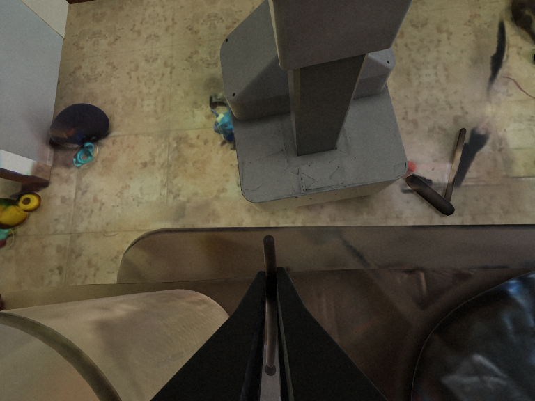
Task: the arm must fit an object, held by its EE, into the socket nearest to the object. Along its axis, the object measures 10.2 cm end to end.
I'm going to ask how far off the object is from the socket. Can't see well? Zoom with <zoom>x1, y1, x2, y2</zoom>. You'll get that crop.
<zoom>220, 301, 320, 401</zoom>
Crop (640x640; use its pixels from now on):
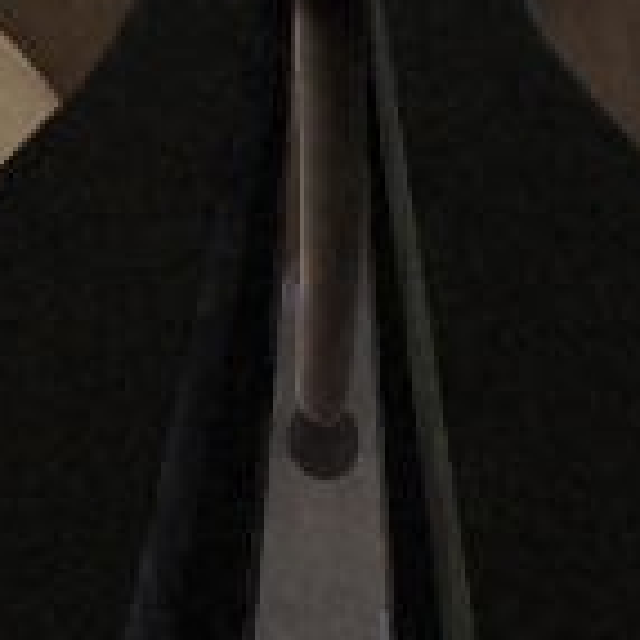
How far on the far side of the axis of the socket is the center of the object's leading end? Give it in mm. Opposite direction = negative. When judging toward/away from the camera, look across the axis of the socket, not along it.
-1.9
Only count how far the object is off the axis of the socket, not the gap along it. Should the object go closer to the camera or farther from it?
Farther
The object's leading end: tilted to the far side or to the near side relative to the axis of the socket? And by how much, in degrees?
near side, 1.1°
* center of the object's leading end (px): (324, 405)
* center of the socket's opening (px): (323, 439)
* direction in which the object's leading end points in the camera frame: [0.01, 0.83, 0.56]
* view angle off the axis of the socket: 21.3°
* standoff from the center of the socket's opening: 12.2 mm
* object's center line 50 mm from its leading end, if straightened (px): (311, 110)
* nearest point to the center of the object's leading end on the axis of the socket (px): (321, 383)
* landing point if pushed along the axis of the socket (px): (326, 461)
